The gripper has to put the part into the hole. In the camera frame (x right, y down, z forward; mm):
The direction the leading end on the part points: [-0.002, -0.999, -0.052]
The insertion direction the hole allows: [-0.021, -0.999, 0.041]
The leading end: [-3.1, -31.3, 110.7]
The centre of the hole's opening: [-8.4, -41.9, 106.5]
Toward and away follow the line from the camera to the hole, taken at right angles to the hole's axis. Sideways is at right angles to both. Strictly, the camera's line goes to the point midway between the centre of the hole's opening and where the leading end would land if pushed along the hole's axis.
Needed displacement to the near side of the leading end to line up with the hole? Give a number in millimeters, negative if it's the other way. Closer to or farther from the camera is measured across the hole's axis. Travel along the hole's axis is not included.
4.4
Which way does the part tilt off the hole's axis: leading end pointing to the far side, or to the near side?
near side
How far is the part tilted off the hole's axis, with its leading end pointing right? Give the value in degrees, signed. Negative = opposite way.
0.9
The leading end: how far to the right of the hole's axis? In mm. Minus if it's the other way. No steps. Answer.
5.2
